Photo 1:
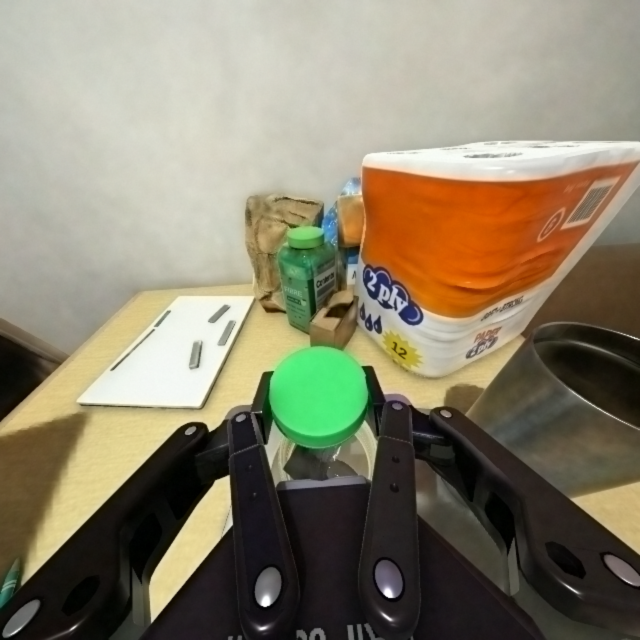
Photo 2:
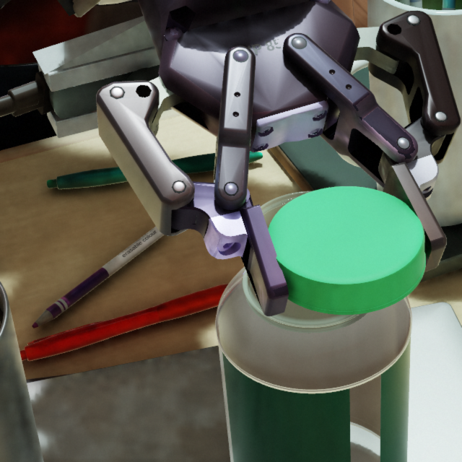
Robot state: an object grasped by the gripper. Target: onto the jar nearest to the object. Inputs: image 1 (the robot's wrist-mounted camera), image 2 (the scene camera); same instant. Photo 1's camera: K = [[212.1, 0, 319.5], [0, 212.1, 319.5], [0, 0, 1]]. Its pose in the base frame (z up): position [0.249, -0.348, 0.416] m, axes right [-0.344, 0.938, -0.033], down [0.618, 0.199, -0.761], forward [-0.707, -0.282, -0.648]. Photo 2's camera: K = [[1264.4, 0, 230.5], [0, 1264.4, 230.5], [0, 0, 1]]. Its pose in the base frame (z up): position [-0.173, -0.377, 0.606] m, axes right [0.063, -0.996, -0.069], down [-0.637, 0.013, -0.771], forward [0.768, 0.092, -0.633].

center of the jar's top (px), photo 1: (328, 446)
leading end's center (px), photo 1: (319, 395)
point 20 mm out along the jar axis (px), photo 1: (327, 430)
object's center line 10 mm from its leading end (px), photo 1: (318, 386)
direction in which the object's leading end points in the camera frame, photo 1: [0.03, 0.76, 0.65]
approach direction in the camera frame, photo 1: [0.03, 0.76, 0.65]
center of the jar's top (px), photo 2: (309, 230)
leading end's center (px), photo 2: (345, 260)
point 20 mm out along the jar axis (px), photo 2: (308, 190)
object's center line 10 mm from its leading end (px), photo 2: (345, 240)
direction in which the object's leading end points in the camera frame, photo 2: [0.07, 0.78, 0.63]
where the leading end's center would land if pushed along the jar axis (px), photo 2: (345, 270)
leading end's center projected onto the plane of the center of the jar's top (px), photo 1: (319, 399)
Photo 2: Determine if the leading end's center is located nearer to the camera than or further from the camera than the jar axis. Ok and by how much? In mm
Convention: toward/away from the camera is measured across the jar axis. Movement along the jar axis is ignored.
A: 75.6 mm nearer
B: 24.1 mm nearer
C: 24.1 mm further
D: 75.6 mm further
B
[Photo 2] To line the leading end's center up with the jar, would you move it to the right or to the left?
left
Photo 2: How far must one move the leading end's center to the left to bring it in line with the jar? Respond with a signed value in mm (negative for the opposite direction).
13.3
